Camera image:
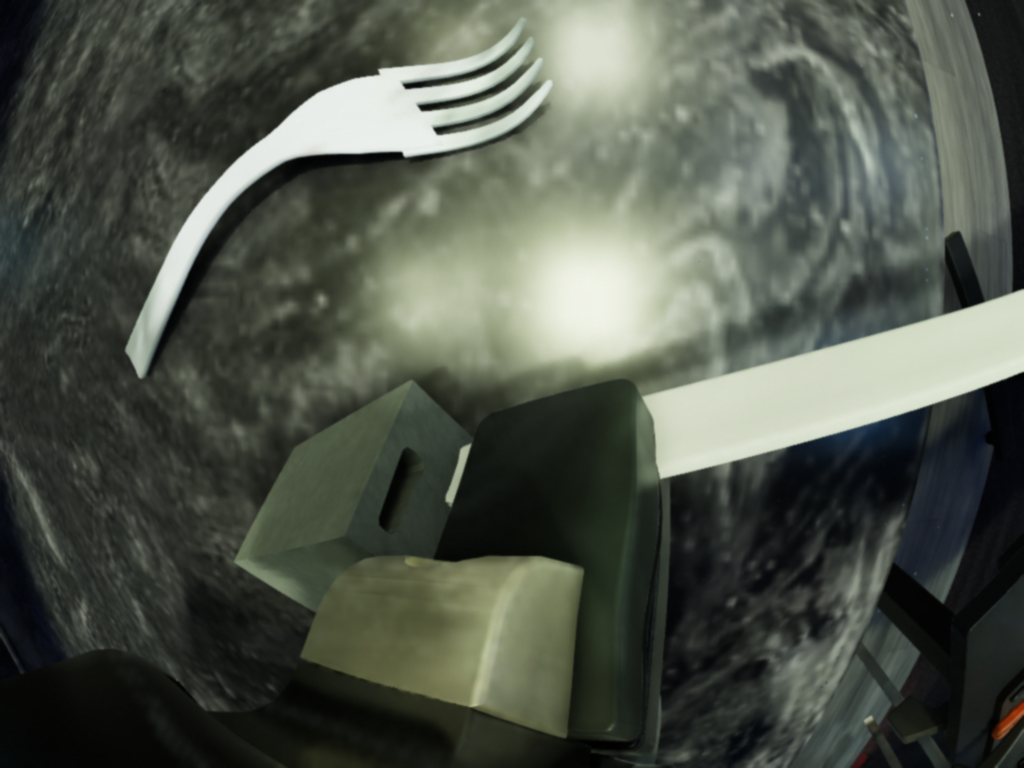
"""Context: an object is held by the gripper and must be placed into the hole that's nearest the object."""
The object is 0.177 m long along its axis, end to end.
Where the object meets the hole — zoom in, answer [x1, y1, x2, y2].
[230, 170, 750, 690]
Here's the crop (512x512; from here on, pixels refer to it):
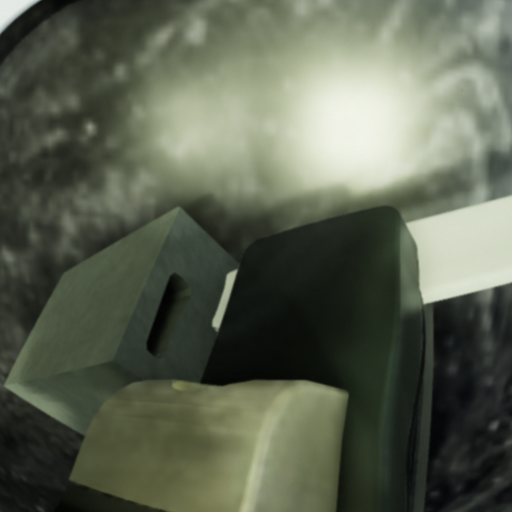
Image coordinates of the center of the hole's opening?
(170, 315)
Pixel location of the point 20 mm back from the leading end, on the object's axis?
(354, 278)
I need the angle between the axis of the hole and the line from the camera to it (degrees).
42.8
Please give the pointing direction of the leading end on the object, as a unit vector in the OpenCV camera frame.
[-0.85, 0.25, 0.46]
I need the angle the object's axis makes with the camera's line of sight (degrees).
53.4
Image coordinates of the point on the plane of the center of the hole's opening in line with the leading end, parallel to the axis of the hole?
(200, 312)
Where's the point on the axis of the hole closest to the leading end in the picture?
(195, 307)
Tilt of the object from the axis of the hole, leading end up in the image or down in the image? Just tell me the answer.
Up
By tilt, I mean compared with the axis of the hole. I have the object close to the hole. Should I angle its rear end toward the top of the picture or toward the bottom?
Top
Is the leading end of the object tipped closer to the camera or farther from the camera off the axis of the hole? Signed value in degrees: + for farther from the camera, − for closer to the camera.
-3.2
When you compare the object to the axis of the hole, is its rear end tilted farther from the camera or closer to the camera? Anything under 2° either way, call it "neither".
Farther
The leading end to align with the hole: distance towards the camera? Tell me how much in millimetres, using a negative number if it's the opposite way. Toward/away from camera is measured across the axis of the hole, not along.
6
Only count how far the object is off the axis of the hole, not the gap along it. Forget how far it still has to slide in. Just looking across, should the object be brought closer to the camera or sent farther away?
closer
